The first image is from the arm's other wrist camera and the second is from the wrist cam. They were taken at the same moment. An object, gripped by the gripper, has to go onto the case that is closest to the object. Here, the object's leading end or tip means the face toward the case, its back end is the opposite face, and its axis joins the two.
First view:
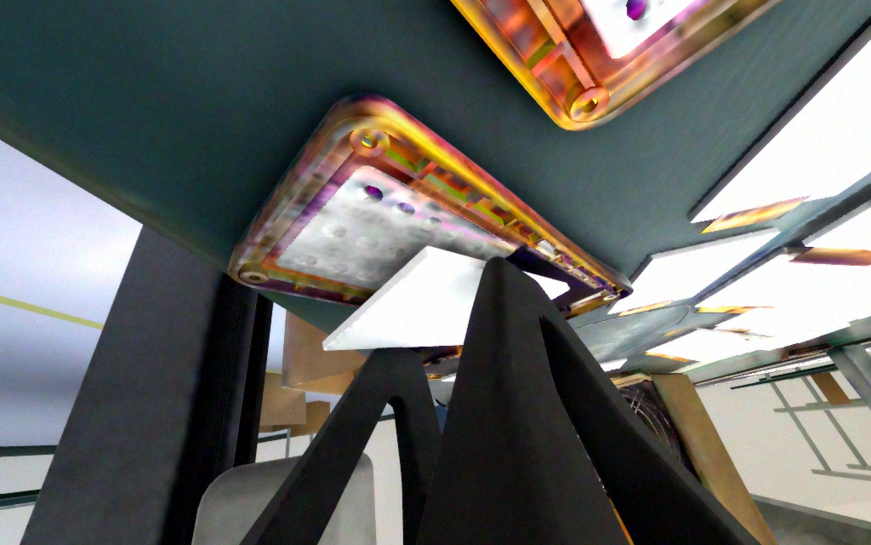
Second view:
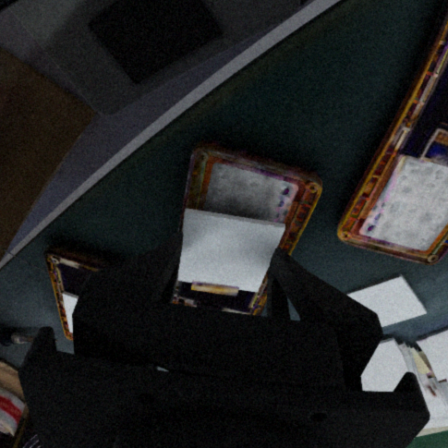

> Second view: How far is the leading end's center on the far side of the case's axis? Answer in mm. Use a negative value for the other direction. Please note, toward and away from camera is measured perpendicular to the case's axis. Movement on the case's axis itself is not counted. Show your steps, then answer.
The second view: leading end at (226, 253), case at (229, 256)
The first view: leading end at (456, 308), case at (482, 289)
Let g be the gap along the axis, d the offset away from the second view's camera, and s the offset to the right in the second view
s ≈ -1.8 mm
In the second view it looks -1.3 mm out along the axis: 0.78 g + 0.62 d = -1.3
In the first view it looks -8.1 mm across the axis (right is positive): 0.58 d + 0.81 s = -8.1
Solving: g = 7.4 mm, d = -11.5 mm
=> -11.5
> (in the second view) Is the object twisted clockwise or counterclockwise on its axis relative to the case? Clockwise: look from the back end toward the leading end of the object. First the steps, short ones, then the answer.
Across its leading end, its midline runs from (181, 246) to (270, 259)
Matched to the case, that would run from (181, 245) to (269, 260)
So it's rolled about 2° counterclockwise
=> counterclockwise
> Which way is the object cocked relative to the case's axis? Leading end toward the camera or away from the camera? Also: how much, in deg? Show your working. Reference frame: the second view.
If it were straight, the object would be seen about 51° from end-on
It's seen about 58° from end-on
Its back end leans 58 - 51 = 7° away from the camera, so its leading end points toward the camera
=> toward, 7°
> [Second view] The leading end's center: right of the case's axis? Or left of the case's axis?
left
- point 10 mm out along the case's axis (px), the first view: (490, 320)
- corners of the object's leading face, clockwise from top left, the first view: (321, 341), (426, 244), (567, 282), (470, 338)
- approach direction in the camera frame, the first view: [-0.15, -0.87, 0.48]
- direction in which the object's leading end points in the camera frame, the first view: [-0.29, -0.84, 0.46]
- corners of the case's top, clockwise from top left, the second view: (189, 142), (328, 179), (254, 329), (164, 306)
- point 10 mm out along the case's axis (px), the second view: (225, 272)
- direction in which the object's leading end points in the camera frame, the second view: [0.07, -0.79, 0.61]
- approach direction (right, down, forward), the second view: [0.15, -0.70, 0.70]
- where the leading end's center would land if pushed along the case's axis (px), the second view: (228, 241)
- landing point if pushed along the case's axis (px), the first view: (451, 284)
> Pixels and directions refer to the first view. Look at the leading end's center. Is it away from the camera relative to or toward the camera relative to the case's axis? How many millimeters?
toward, 7.8 mm
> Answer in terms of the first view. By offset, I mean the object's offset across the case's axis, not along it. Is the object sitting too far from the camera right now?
No
